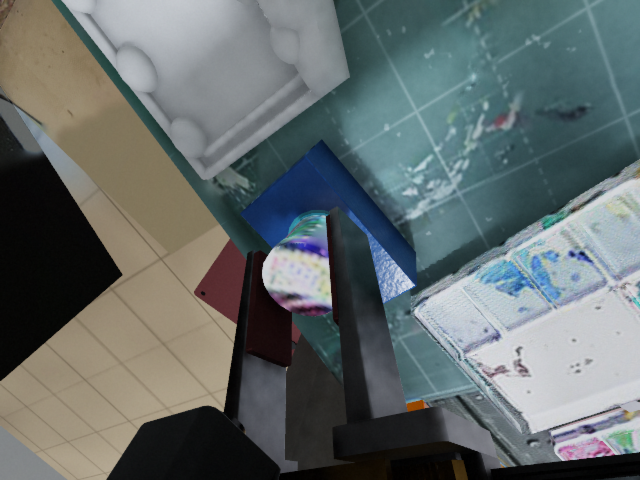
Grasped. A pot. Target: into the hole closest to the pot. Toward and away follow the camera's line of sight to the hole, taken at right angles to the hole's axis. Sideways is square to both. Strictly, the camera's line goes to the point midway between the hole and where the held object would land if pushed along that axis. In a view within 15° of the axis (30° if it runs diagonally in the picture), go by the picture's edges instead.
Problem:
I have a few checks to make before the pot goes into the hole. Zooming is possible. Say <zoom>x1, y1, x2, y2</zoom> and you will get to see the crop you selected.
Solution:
<zoom>250, 160, 420, 330</zoom>
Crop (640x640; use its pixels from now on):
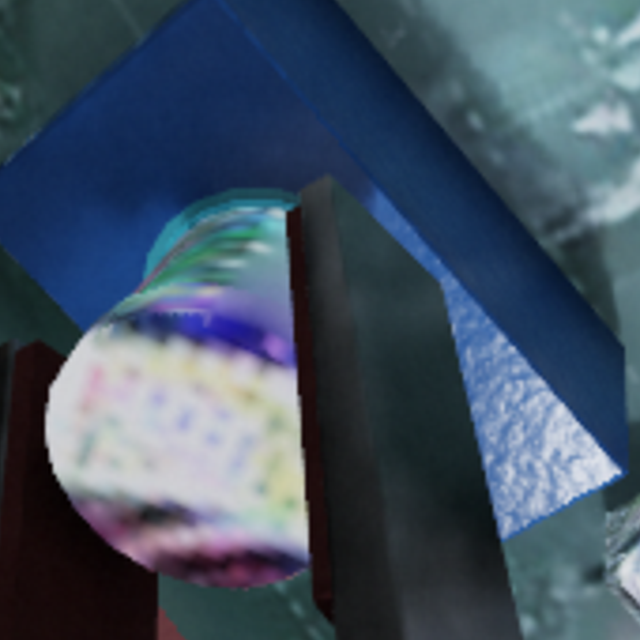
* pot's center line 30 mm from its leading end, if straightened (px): (206, 455)
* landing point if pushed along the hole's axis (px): (299, 250)
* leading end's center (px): (270, 314)

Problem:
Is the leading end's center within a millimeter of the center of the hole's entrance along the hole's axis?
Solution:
no
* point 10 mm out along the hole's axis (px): (250, 344)
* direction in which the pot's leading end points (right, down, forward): [0.23, -0.47, 0.85]
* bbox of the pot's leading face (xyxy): [157, 206, 387, 413]
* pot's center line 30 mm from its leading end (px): (201, 457)

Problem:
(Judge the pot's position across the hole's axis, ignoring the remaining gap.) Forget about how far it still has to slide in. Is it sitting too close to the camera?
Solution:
Yes

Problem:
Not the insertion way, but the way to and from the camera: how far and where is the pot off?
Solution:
10 mm too close to the camera
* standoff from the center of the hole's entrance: 18 mm
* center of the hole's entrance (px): (267, 308)
